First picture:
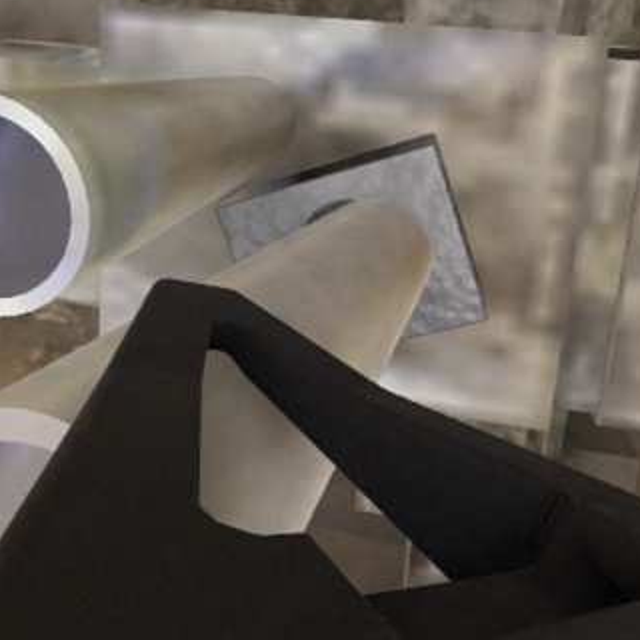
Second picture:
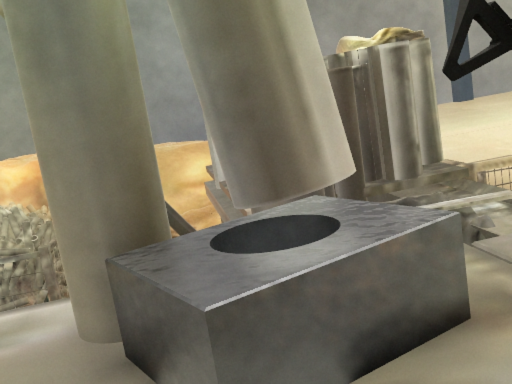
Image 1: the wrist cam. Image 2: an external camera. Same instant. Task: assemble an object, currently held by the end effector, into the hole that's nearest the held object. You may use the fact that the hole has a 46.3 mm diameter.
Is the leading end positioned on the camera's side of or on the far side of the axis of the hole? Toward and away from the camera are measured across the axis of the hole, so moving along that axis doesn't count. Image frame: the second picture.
Far side
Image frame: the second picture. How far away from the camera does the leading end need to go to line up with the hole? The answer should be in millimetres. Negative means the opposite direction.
-7
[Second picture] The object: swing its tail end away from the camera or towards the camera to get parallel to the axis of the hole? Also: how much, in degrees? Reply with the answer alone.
Towards, 3 degrees
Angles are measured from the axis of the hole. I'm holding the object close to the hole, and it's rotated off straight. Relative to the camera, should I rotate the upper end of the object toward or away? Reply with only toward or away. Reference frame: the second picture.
toward
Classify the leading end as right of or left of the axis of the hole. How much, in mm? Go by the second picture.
Right, 9 mm
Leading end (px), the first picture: (373,255)
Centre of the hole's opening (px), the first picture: (351,253)
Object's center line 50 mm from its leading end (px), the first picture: (336,294)
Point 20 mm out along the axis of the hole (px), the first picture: (343,269)
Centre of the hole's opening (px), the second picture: (274,232)
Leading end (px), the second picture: (294,187)
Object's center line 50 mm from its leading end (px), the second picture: (252,52)
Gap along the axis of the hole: 13 mm
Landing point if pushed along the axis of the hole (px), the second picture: (299,223)
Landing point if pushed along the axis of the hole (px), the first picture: (377,245)
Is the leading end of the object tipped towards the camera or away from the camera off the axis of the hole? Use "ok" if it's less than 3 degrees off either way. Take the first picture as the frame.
ok
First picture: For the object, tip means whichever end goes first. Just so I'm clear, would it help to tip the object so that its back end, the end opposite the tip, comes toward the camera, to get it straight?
No
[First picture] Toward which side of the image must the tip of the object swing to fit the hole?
Left
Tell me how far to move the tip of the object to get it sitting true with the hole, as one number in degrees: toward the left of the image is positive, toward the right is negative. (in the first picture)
9°
